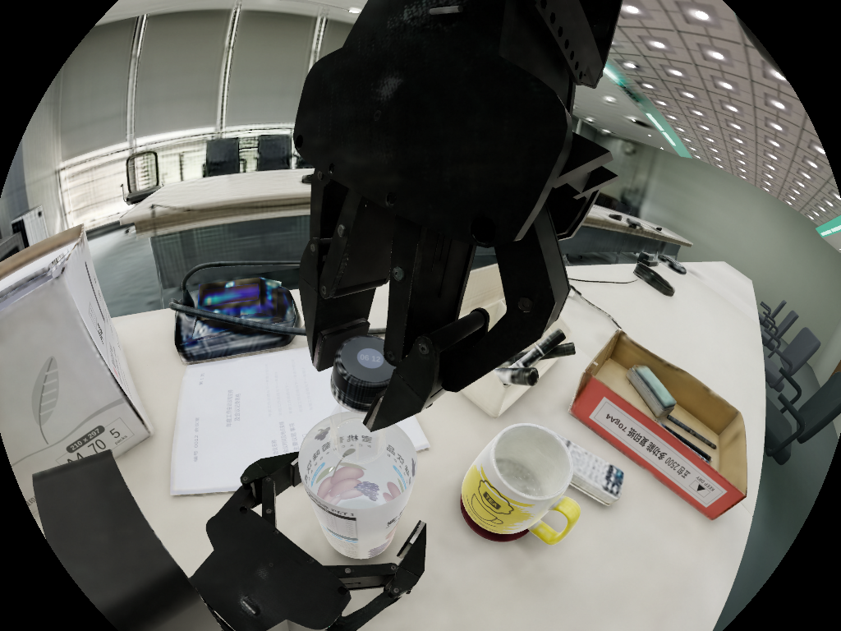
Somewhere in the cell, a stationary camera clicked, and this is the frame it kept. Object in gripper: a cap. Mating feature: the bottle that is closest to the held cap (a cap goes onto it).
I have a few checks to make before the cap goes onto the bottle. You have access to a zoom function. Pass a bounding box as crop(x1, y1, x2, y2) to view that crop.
crop(280, 350, 420, 490)
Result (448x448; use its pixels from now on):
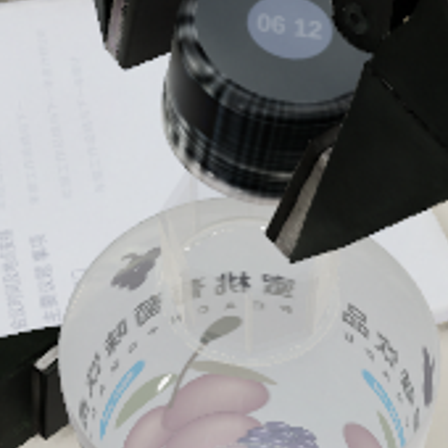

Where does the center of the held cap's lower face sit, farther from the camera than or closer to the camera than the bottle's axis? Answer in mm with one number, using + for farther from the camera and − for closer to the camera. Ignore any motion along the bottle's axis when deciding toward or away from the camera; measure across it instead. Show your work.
Bottom at (268, 117), bottle at (250, 219)
Gap along the axis ≈ 6.3 mm
Pushed straight on, it lands at (267, 145)
Its miss has a component of 75.1 px farther from the camera
Scale that way ≈ 5.28 px/mm
Offset = 75.1 / 5.28 = 14.2 mm
Answer: +14.2

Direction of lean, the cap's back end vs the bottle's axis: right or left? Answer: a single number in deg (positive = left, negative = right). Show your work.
Bottom at (268, 117)
20 mm back along its center line: (289, 27)
If it were straight, that would be at (273, 16)
The difference has a component of 16.7 px right
At about 7.51 px/mm, that's 16.7 / 7.51 = 2.2 mm
Its back end leans asin(2.2 / 20) = 6° that way, so its bottom points left
Answer: -6

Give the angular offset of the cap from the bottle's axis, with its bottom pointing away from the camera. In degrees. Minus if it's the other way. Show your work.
If it were straight, the cap would be seen about 42° from end-on
It's seen about 38° from end-on
Its back end leans 42 - 38 = 4° closer to the camera, so its bottom points farther from the camera
Answer: +4
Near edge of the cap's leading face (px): (265, 209)
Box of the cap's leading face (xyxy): [160, 36, 374, 208]
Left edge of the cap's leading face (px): (160, 104)
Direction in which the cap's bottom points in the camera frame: [-0.27, 0.76, 0.59]
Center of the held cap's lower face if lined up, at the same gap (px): (250, 192)
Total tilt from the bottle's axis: 8 degrees
